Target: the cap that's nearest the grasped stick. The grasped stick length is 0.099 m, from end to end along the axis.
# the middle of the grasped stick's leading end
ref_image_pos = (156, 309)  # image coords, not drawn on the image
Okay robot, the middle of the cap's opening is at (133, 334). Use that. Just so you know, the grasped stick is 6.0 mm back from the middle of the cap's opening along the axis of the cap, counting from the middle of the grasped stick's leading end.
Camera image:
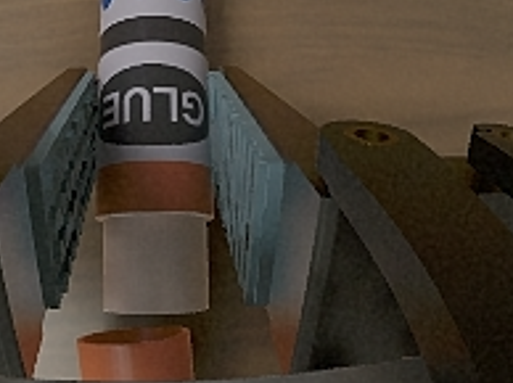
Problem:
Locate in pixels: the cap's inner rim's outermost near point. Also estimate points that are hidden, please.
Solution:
(132, 343)
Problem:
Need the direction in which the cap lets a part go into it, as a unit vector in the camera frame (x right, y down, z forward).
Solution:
[0.10, 0.97, -0.22]
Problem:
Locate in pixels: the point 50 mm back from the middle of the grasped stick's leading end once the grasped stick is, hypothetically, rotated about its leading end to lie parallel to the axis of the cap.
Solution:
(136, 92)
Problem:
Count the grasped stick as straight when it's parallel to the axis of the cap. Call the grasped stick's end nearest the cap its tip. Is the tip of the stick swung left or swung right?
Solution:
It's swung left.
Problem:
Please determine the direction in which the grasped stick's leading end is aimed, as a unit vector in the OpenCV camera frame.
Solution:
[0.02, 0.97, -0.23]
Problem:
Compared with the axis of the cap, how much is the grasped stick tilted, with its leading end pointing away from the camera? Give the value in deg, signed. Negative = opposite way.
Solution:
-1
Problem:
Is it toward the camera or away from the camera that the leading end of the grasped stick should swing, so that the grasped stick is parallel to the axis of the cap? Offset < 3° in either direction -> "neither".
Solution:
neither
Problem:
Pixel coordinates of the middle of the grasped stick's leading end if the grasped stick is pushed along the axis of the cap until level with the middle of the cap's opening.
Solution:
(158, 336)
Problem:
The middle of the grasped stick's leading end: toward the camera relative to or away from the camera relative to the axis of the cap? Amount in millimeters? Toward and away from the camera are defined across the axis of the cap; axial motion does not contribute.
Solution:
Unclear from this view: somewhere between 13.0 mm toward and 5.0 mm away. A closer look or another angle would help.
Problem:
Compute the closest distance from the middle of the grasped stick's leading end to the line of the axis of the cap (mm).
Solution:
8.0 mm
